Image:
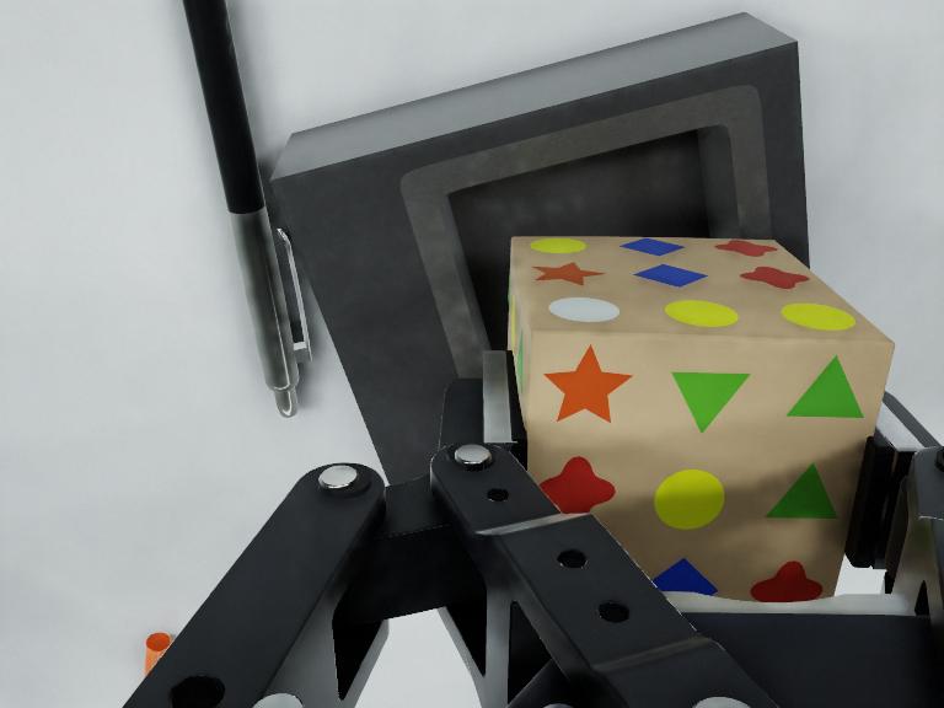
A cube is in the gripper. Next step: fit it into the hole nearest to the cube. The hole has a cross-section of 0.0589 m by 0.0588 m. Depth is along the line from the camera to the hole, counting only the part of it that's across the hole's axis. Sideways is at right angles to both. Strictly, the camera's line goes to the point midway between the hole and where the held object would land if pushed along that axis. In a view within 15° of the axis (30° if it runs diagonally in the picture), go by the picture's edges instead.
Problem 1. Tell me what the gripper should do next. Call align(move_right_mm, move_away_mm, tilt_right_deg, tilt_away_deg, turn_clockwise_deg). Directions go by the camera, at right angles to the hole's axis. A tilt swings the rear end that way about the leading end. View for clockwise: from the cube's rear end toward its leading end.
align(-0.1, -14.4, 0, 8, -15)

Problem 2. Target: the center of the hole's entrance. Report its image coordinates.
(605, 287)

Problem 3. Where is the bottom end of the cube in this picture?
(632, 356)

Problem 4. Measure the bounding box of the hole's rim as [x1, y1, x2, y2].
[435, 119, 753, 425]

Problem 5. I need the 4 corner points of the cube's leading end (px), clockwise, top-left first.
(510, 233), (776, 237), (739, 466), (503, 462)

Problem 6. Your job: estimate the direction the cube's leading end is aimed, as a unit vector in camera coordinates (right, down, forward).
[0.01, -0.40, 0.92]

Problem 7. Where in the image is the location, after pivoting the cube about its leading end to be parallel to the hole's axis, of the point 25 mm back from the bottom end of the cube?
(658, 424)

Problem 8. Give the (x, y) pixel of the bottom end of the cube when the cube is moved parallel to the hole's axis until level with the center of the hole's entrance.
(625, 340)

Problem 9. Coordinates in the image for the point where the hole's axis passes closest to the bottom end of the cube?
(610, 302)
